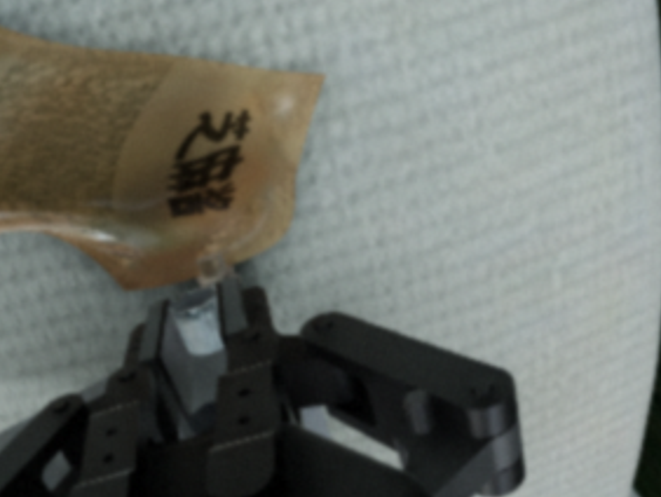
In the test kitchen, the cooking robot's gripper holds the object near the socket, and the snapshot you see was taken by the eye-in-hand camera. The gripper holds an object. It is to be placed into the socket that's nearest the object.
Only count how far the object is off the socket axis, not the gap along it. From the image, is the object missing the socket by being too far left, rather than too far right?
No
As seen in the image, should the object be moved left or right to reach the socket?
Left
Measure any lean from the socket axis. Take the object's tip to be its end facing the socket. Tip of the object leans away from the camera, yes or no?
No
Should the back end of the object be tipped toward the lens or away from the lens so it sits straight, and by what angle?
Toward the lens, 7°
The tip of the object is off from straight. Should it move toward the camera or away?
away
